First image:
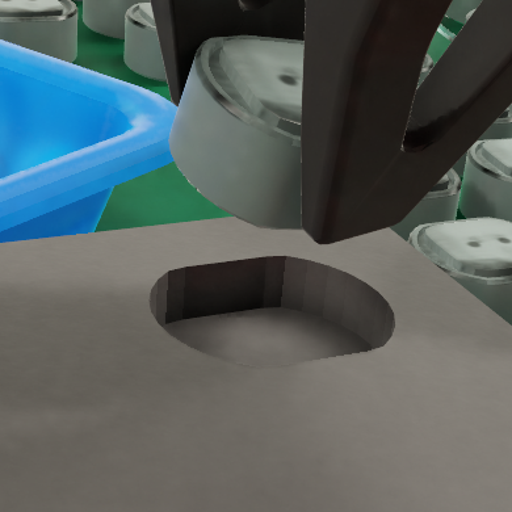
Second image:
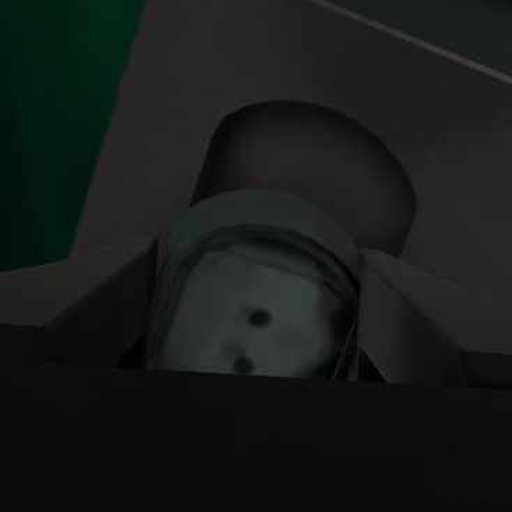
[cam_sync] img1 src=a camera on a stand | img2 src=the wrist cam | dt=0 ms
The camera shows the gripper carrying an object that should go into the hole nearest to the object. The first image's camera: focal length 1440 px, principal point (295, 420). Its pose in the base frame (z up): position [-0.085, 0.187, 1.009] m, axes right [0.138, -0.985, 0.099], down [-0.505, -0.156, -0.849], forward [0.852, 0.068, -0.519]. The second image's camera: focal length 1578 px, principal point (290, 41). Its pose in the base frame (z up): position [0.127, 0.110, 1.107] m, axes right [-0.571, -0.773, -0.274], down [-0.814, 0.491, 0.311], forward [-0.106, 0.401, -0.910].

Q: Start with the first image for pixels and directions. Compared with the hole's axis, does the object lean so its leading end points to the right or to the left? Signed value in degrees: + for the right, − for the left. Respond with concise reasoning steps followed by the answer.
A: Leading end at (273, 177)
10 mm back along its center line: (300, 109)
If it were straight, that would be at (281, 100)
The difference has a component of 19.8 px to the right
At about 8.23 px/mm, that's 19.8 / 8.23 = 2.4 mm
Its back end leans asin(2.4 / 10) = 14° that way, so its leading end points to the left
Answer: -14
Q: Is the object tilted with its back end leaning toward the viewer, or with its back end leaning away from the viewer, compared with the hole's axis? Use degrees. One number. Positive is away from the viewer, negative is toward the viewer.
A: -8
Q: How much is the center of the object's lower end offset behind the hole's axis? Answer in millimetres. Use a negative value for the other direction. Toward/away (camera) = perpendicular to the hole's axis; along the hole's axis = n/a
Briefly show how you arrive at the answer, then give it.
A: The first image: leading end at (273, 177), hole at (272, 307)
The second image: leading end at (255, 292), hole at (298, 215)
Let g be the gap along the axis, d the offset away from the first image's camera, and s the offset to the right in the first image
s ≈ -1.5 mm
In the first image it looks 16.2 mm out along the axis: 0.89 g + 0.45 d = 16.2
In the second image it looks 0.8 mm across the axis (right is positive): -0.95 d + 0.3 s = 0.8
Solving: g = 18.9 mm, d = -1.3 mm
Answer: -1.3
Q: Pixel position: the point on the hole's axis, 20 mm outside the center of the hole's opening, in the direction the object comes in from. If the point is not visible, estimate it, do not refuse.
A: (287, 165)
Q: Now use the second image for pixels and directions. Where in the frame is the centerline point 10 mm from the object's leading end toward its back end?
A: (252, 328)
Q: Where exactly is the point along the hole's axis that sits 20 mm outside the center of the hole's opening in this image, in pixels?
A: (254, 282)
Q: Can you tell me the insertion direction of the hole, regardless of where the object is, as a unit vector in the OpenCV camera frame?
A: [0.27, -0.31, 0.91]
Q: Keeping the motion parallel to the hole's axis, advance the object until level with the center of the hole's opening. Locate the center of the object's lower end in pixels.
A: (296, 228)
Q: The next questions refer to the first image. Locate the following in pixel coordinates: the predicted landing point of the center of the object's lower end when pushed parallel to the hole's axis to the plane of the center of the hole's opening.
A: (260, 310)
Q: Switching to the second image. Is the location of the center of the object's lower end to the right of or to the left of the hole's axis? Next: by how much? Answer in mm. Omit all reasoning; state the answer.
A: 0.2 mm left
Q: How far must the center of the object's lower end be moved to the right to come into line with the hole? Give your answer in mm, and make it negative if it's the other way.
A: 0.2
